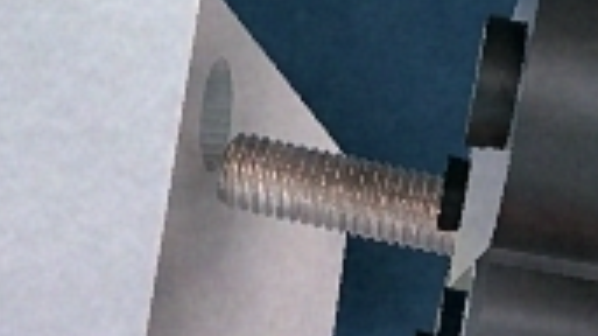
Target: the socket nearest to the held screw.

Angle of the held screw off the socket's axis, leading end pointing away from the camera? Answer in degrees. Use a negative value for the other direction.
-4
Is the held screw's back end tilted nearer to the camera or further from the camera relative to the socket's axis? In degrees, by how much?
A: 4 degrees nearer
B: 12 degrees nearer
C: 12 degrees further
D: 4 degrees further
D
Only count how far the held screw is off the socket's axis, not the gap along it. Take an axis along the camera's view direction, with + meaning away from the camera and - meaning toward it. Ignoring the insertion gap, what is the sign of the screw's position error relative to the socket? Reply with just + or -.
-
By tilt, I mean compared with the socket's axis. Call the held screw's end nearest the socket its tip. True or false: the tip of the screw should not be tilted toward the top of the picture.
True
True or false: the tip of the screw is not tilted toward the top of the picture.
False
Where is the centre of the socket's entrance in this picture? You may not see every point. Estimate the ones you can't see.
(216, 114)
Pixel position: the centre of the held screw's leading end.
(225, 167)
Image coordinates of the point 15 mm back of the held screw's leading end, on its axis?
(372, 199)
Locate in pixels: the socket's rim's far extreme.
(231, 116)
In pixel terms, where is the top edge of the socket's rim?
(222, 56)
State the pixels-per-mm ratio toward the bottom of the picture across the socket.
9.7
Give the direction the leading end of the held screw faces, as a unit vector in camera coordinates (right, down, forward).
[-0.98, -0.21, 0.02]
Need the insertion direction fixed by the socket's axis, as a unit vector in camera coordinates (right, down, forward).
[-0.99, -0.08, 0.09]
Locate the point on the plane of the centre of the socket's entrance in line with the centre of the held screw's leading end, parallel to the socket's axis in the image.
(196, 165)
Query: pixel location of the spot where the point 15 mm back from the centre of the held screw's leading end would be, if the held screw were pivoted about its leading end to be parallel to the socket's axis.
(373, 181)
